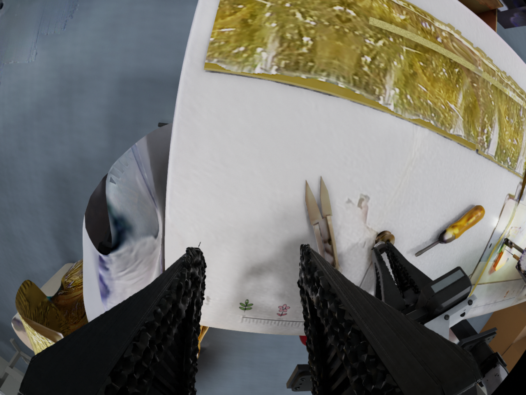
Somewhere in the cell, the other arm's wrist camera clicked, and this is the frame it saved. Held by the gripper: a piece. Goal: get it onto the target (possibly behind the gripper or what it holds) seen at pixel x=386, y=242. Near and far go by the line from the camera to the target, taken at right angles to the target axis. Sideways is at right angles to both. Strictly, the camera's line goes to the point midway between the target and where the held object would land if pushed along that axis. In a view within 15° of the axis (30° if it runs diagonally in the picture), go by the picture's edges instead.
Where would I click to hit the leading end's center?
(379, 247)
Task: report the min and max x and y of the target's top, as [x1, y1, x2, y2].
[378, 233, 395, 251]
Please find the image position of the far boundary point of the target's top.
(391, 247)
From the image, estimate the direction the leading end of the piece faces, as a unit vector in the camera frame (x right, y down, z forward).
[-0.08, -0.44, 0.89]
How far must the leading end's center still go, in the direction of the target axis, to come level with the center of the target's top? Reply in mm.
3.0 mm
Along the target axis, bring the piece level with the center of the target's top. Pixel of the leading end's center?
(378, 246)
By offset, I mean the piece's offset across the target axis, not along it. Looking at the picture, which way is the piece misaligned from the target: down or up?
Down
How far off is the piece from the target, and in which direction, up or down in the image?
10.3 mm down
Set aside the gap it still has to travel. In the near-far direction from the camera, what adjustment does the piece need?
Move it farther from the camera.
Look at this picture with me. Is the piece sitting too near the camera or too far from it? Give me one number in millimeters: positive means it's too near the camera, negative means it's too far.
+5.7 mm
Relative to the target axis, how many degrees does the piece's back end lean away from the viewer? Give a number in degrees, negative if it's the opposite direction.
6
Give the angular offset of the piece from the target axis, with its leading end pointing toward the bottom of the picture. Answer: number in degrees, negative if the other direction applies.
-3
